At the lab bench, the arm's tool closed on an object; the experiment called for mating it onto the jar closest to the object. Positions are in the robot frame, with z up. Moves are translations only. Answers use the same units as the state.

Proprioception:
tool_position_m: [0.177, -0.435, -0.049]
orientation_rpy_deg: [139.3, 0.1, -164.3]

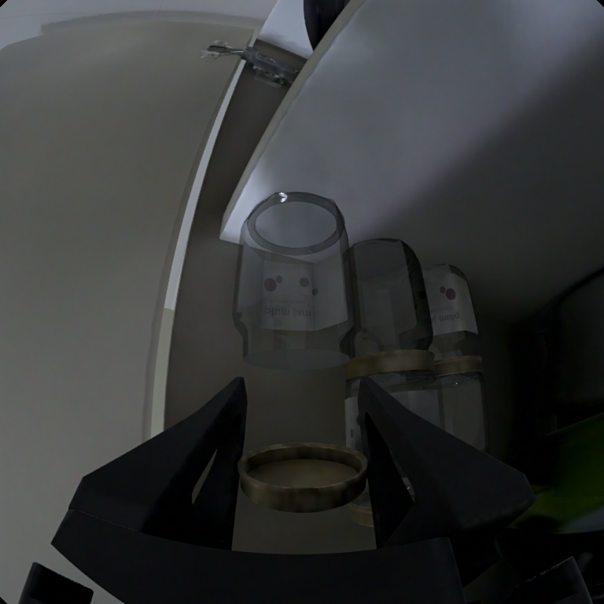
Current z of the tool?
-0.049
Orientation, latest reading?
[139.3, 0.1, -164.3]
